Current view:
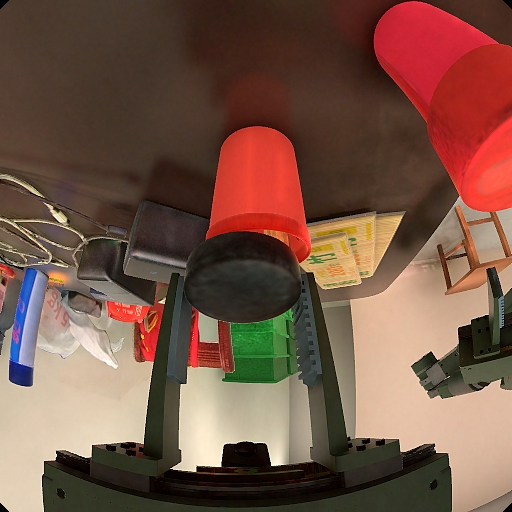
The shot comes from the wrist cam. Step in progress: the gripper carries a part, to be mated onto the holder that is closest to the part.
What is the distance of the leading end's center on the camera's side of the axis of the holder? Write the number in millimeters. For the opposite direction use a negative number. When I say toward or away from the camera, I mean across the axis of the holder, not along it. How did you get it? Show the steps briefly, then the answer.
Leading end at (242, 274), holder at (258, 254)
Gap along the axis ≈ 9.8 mm
Pushed straight on, it lands at (243, 254)
Its miss has a component of 0.5 px further from the camera
Scale that way ≈ 0.85 px/mm
Offset = 0.5 / 0.85 = 0.6 mm
Answer: -0.6
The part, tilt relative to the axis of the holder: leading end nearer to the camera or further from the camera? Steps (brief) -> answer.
If it were straight, the part would be seen about 71° from end-on
It's seen about 51° from end-on
Its rear end leans 71 - 51 = 20° nearer to the camera, so its leading end points further from the camera
Answer: further
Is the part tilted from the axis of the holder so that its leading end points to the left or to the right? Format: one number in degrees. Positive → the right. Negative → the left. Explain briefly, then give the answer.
Leading end at (242, 274)
10 mm back along its center line: (242, 292)
If it were straight, that would be at (242, 295)
The difference has a component of 0.6 px to the right
At about 2.26 px/mm, that's 0.6 / 2.26 = 0.3 mm
Its rear end leans asin(0.3 / 10) = 2° that way, so its leading end points to the left
Answer: -2
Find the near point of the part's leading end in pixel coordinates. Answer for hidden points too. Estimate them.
(240, 231)
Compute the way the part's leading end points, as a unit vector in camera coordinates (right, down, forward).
[-0.04, -0.73, 0.69]
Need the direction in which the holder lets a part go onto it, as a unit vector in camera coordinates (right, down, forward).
[0.00, -0.92, 0.40]
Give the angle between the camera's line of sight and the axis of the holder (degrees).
66
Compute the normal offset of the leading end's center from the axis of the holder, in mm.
7.2
